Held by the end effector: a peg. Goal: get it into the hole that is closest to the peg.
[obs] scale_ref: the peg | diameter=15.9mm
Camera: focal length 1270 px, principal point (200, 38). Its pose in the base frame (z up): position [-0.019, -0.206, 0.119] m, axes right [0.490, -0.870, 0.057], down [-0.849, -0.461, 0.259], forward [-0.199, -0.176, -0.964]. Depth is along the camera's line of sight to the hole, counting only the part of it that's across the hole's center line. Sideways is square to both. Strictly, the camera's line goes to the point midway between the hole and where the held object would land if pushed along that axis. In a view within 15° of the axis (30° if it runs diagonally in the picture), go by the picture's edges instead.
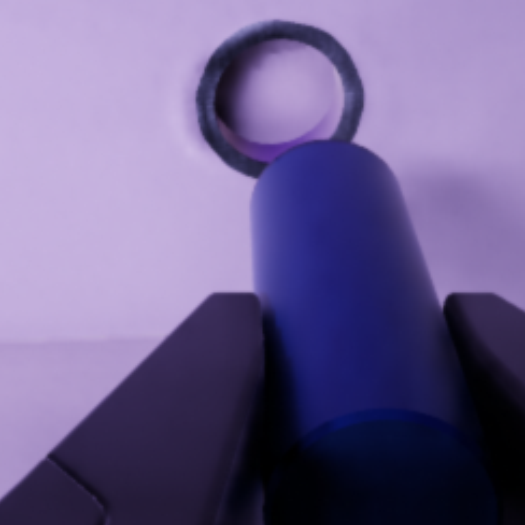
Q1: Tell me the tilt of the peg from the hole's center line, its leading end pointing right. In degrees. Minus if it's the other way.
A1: 4.6
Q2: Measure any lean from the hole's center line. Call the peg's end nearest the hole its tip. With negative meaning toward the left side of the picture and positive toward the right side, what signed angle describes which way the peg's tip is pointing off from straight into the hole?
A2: +4.6°
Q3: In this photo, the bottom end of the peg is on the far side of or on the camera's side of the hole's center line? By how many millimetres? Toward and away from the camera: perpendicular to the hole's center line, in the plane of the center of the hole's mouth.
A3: 0.4 mm to the far side
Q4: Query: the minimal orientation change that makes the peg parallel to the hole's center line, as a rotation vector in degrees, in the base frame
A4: [3, 3, 0]
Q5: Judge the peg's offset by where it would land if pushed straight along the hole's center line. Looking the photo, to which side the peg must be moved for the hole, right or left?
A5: Left
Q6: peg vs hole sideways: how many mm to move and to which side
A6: 0.6 mm, left
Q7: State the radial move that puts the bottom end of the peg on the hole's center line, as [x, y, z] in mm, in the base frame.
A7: [-0.2, 0.7, 0.0]
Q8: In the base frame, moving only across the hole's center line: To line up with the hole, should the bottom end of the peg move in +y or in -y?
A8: +y
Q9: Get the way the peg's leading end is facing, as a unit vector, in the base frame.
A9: [0.06, -0.05, -1.00]
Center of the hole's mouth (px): (279, 103)
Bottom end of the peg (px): (326, 209)
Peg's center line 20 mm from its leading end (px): (343, 302)
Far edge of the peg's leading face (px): (351, 274)
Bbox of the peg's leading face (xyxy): [249, 137, 403, 278]
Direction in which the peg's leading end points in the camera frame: [0.02, -0.28, 0.96]
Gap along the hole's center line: 35.2 mm
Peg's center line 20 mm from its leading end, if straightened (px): (361, 297)
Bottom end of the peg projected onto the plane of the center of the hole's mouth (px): (284, 104)
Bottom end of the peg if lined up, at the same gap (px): (319, 208)
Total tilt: 4.6°
